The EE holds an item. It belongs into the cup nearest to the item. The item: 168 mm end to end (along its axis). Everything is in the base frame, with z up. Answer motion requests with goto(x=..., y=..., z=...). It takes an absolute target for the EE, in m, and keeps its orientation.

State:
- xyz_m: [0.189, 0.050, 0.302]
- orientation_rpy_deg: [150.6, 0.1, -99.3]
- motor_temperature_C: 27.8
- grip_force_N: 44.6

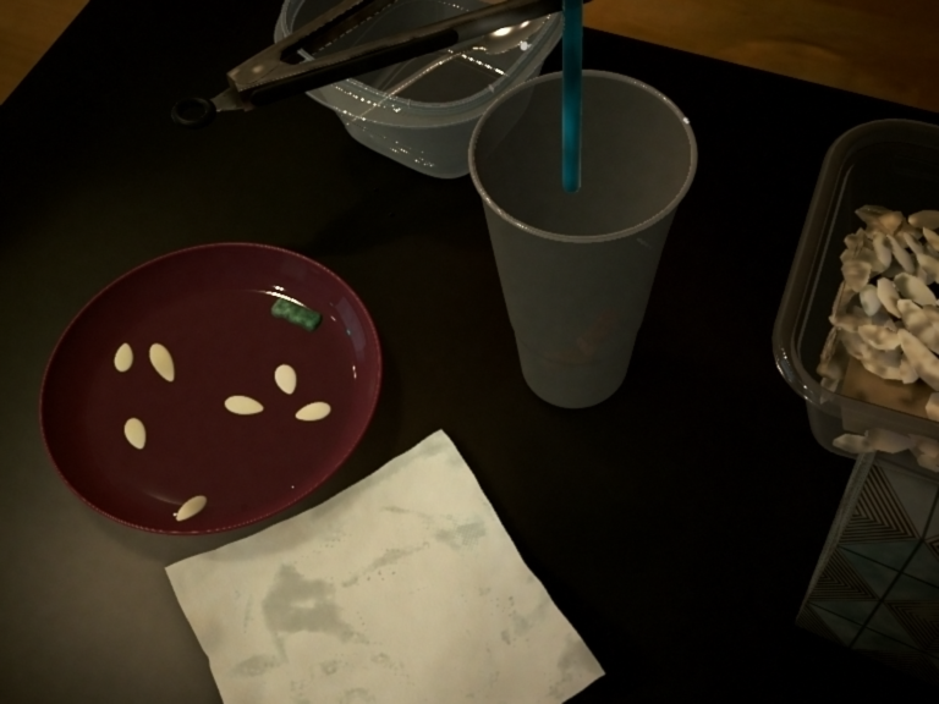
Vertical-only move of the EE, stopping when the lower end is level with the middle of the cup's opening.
goto(x=0.189, y=0.050, z=0.302)

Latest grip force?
44.6 N

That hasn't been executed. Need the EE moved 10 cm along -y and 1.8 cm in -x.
goto(x=0.171, y=-0.050, z=0.302)
